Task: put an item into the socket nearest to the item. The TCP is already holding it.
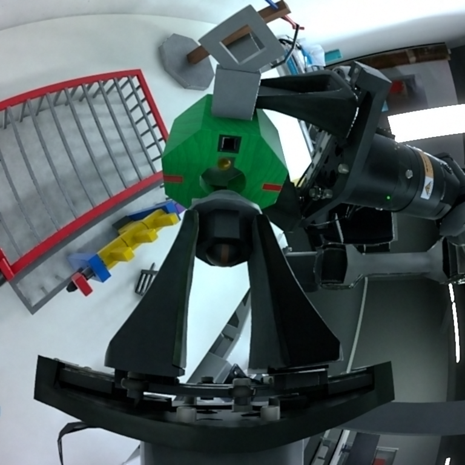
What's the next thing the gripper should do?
Tilt the item's back end 4.4° further from the camera, pivoting on its leading end. Shift the item 0.9 mm to the left and 8.0 mm nearer to the camera. Then push it straight in.
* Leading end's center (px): (224, 203)
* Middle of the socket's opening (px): (223, 182)
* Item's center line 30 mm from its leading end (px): (223, 250)
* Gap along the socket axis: 8.6 mm
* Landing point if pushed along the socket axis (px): (224, 192)
